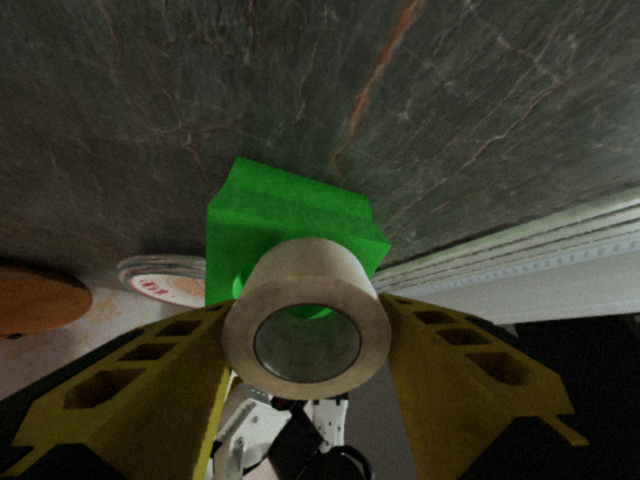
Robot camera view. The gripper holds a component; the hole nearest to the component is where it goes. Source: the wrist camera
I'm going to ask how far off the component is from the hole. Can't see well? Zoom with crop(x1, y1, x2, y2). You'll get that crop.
crop(200, 150, 440, 390)
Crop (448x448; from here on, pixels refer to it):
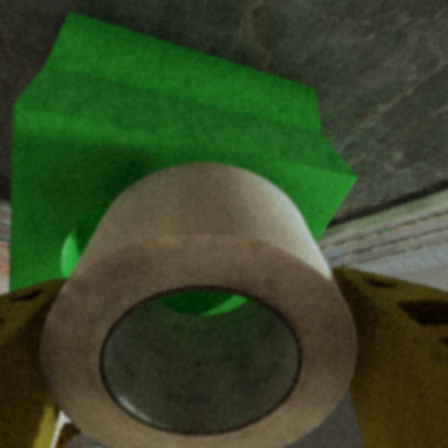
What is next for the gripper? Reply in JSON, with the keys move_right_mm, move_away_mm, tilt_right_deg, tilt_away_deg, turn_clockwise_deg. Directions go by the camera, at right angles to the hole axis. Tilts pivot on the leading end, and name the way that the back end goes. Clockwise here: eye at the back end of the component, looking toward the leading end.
{"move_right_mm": -13.0, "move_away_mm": 13.4, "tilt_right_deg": 6, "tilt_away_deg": 13, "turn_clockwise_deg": 0}
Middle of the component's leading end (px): (203, 263)
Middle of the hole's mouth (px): (164, 266)
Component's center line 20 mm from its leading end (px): (203, 310)
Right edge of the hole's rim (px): (257, 256)
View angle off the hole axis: 49°
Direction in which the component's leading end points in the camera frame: [-0.04, -0.36, 0.93]
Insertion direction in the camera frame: [-0.15, -0.56, 0.82]
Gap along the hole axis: 11.9 mm
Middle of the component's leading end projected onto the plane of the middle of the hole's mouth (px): (200, 235)
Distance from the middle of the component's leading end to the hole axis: 18.6 mm
